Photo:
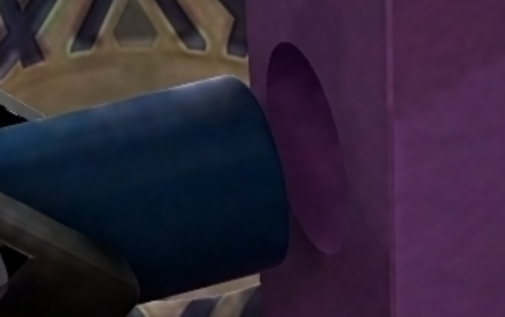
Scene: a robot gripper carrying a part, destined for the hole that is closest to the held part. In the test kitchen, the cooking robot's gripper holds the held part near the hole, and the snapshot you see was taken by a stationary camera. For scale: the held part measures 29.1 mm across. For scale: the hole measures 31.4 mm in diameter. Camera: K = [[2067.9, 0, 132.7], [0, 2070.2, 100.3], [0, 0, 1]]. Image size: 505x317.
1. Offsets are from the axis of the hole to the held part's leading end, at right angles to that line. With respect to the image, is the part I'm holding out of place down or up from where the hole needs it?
down
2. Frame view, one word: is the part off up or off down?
down
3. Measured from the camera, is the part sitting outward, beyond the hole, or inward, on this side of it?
Outward
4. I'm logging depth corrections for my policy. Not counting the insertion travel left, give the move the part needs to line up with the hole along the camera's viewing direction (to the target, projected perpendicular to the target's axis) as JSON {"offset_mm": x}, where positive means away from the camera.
{"offset_mm": -4.5}
